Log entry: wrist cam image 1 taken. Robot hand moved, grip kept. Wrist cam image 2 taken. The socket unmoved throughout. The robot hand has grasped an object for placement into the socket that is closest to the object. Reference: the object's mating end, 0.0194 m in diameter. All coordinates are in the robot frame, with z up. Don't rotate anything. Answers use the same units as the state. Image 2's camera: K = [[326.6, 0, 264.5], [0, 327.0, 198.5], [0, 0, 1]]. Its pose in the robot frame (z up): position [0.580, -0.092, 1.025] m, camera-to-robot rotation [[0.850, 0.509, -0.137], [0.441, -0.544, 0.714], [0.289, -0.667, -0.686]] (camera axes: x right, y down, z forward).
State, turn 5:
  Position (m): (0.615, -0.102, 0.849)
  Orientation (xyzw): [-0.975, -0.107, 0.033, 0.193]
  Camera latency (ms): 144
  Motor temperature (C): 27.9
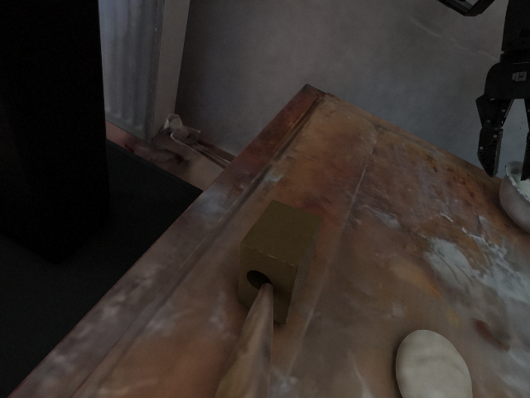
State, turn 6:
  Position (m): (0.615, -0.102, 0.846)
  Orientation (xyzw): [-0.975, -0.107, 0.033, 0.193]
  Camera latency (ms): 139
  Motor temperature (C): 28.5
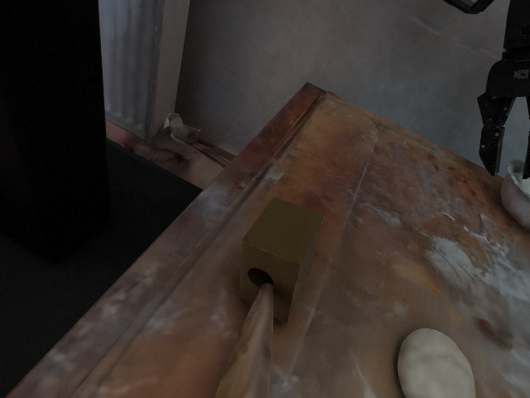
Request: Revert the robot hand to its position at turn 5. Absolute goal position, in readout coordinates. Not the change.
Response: (0.615, -0.102, 0.849)
